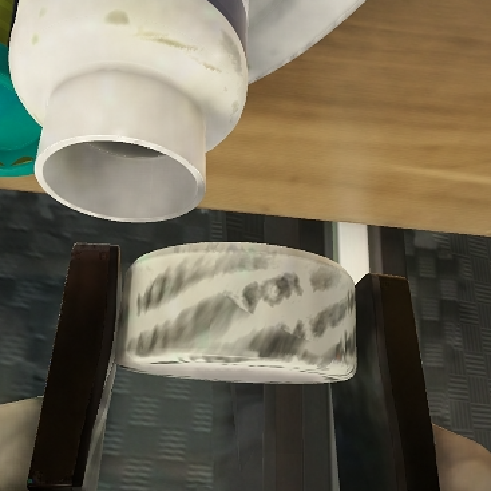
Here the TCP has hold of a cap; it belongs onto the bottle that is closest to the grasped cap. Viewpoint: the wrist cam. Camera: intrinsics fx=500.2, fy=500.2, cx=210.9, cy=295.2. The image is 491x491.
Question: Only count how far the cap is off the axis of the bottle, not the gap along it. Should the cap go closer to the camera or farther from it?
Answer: Farther
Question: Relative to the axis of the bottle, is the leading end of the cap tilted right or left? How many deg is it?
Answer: Right, 1°
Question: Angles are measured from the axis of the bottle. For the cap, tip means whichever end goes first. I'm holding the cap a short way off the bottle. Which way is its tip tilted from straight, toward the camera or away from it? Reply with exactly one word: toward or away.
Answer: toward
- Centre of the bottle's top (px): (121, 186)
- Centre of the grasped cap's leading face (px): (239, 276)
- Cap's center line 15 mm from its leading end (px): (234, 362)
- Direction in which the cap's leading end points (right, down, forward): [0.06, -0.97, 0.24]
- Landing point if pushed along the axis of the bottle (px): (241, 188)
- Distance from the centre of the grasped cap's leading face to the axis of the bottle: 22.1 mm
